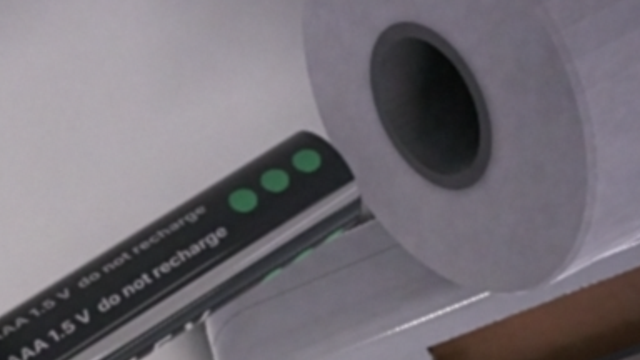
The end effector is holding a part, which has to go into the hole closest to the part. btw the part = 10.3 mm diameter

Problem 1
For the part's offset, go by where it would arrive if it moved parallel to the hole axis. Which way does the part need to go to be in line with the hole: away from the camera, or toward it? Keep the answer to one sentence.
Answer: It needs to go away from the camera.
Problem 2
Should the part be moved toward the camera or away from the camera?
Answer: away from the camera
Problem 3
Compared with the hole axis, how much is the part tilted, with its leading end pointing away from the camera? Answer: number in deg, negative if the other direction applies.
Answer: 1
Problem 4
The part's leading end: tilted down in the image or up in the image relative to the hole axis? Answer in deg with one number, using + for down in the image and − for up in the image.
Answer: -5
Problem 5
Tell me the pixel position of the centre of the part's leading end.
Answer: [327, 175]
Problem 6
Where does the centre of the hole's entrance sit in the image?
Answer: [427, 107]
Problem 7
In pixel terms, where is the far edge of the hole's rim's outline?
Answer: [391, 126]
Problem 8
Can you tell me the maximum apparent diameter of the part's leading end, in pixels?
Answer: 111 px
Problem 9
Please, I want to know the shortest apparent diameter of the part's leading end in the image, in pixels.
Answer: 56 px
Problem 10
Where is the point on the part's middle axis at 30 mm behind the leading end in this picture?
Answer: [61, 343]
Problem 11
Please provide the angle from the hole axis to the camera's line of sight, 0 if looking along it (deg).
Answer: 59°
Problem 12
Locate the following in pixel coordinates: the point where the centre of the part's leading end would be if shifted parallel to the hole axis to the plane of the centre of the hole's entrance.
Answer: [447, 115]
